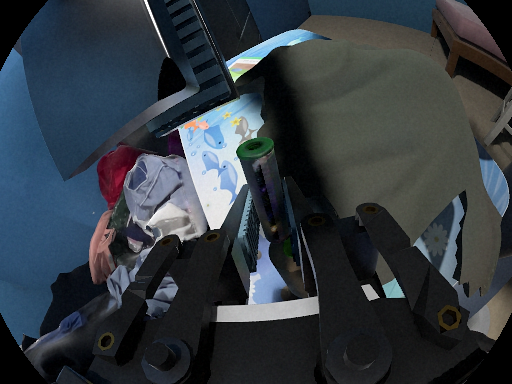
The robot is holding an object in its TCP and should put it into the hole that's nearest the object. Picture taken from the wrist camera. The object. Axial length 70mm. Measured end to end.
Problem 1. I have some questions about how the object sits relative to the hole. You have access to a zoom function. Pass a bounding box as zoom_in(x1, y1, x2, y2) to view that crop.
zoom_in(180, 150, 350, 320)
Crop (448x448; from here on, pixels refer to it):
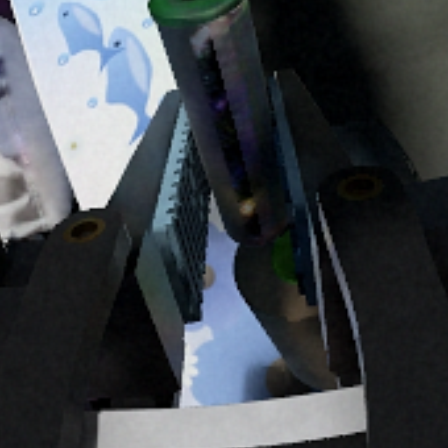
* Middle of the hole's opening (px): [305, 250]
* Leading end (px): [257, 221]
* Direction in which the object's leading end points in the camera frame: [0.22, 0.75, 0.62]
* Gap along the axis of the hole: 0.0122 m
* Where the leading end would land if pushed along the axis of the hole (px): [270, 246]
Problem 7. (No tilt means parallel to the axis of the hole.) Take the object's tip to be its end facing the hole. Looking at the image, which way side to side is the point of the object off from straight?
Left
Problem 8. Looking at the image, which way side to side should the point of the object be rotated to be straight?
Right
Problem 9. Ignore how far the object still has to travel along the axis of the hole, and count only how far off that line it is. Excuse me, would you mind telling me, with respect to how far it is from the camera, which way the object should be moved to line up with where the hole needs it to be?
Nearer the camera
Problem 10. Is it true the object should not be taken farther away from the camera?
Yes
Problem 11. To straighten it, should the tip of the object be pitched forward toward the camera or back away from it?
The tip should be pitched forward toward the camera.
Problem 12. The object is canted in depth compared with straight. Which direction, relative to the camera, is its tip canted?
Away from the camera
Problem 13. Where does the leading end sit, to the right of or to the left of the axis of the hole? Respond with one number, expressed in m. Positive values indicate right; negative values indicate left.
-0.0086
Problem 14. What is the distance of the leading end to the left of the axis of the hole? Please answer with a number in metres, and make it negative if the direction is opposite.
0.0086
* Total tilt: 10.3°
